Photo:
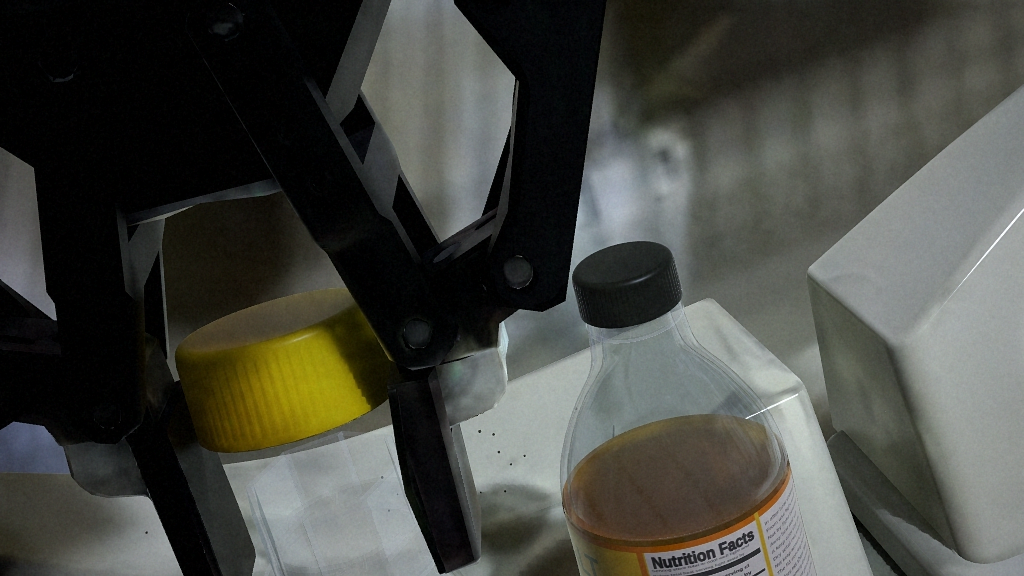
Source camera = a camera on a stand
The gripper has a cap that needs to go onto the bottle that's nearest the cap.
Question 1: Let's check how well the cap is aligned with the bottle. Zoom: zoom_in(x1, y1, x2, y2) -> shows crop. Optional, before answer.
zoom_in(140, 240, 470, 570)
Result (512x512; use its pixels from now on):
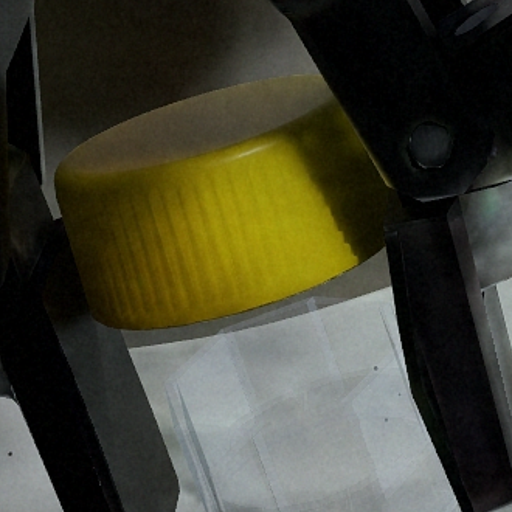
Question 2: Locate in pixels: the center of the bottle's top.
[284, 363]
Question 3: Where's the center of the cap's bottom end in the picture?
[246, 266]
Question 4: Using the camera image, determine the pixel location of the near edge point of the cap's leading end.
[262, 307]
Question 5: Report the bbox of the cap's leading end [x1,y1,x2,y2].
[92, 207, 400, 331]
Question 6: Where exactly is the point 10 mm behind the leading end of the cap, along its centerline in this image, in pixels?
[220, 181]
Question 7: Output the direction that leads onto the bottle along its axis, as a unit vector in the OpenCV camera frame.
[0.25, 0.88, 0.40]
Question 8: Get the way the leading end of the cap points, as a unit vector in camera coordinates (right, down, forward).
[0.25, 0.94, 0.22]
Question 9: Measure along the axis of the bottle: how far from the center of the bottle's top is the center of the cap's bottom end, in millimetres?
14.6 mm
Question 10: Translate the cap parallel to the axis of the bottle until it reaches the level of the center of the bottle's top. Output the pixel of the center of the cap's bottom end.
[286, 378]
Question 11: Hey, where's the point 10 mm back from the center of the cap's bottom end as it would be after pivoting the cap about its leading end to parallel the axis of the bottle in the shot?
[219, 187]
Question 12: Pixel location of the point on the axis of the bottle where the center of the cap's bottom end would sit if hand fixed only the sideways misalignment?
[245, 252]
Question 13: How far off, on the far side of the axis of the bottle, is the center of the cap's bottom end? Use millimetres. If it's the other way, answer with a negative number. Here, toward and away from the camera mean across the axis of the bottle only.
-3.7
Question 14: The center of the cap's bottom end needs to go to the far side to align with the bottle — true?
Yes
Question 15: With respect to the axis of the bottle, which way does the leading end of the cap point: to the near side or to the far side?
Near side
